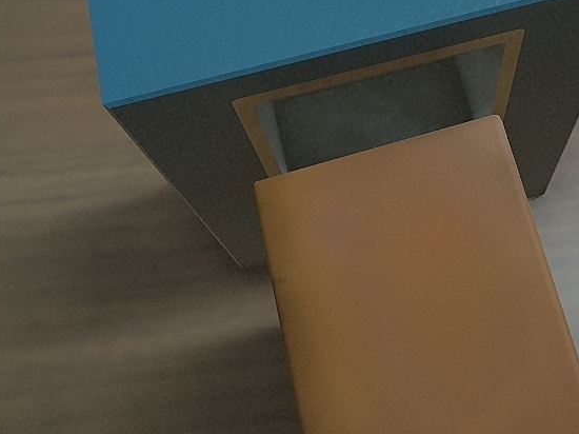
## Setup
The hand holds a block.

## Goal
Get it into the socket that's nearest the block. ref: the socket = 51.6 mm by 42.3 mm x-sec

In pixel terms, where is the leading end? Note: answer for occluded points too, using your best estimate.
[393, 189]
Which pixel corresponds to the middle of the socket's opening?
[384, 132]
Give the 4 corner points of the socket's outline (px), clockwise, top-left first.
[251, 105], [506, 41], [483, 152], [293, 199]
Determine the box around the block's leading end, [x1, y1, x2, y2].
[249, 110, 503, 247]
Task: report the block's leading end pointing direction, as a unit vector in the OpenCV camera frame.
[-0.22, -0.90, 0.38]
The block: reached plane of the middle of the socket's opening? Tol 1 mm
no
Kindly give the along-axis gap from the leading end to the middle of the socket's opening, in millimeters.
12
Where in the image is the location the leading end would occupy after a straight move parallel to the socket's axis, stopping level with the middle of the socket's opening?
[376, 128]
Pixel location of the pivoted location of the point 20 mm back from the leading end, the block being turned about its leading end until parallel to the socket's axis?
[422, 297]
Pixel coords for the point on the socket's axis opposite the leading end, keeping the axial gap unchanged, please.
[400, 192]
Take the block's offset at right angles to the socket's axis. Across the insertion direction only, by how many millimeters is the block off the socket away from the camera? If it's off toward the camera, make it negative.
-3 mm
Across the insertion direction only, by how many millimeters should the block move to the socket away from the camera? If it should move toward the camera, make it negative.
+3 mm
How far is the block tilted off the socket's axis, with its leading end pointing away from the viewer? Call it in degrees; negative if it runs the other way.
-0.2
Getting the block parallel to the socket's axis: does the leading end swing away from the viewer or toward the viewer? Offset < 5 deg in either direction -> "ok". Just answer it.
ok
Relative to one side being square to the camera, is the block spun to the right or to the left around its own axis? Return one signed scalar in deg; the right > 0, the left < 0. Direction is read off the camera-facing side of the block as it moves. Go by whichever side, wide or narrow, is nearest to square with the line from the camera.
-3.2
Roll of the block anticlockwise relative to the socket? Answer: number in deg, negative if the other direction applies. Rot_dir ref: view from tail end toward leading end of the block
6.2
